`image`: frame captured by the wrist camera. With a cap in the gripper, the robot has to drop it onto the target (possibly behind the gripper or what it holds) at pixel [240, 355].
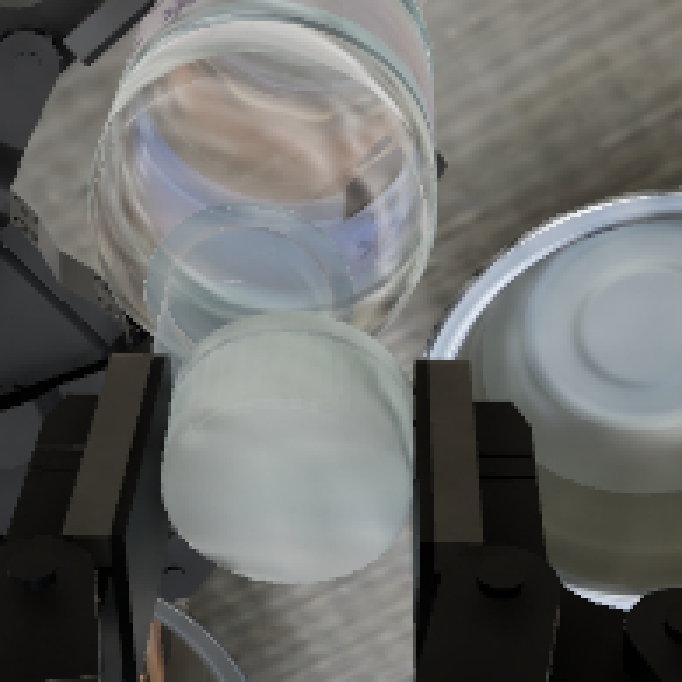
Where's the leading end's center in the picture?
(293, 410)
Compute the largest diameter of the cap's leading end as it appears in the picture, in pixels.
243
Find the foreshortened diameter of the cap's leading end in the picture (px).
189
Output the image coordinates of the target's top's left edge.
(152, 345)
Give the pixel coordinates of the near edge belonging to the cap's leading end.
(306, 312)
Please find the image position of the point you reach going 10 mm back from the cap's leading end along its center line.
(287, 463)
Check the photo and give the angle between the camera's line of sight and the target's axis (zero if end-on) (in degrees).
33
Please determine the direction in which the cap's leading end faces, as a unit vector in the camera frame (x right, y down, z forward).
[0.03, -0.61, 0.79]
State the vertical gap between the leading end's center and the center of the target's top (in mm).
31
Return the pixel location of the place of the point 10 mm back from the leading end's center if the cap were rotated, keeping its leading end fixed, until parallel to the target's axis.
(289, 458)
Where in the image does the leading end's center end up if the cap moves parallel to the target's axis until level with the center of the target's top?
(305, 286)
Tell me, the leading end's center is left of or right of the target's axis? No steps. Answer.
Right
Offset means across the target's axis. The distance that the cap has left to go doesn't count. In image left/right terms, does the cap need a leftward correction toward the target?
Yes
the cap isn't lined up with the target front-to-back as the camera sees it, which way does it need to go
back, away from the camera
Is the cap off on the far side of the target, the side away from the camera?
No
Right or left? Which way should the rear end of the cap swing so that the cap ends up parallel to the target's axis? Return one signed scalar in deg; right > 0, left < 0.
0
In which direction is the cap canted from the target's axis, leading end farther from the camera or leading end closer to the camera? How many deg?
5° closer
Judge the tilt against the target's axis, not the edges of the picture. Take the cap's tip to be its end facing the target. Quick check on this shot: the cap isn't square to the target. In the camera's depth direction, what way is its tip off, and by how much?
Toward the camera, 5°
